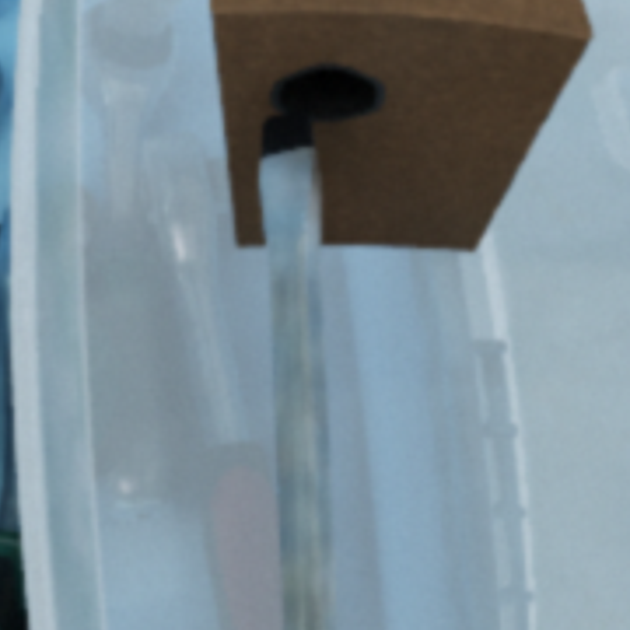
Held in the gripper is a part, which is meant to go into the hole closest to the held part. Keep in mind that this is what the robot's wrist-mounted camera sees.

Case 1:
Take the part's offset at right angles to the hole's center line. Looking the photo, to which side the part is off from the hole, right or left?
Left
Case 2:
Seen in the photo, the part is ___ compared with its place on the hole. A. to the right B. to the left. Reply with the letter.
B
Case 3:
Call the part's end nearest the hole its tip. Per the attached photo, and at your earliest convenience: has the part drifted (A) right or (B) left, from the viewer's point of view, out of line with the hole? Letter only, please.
B
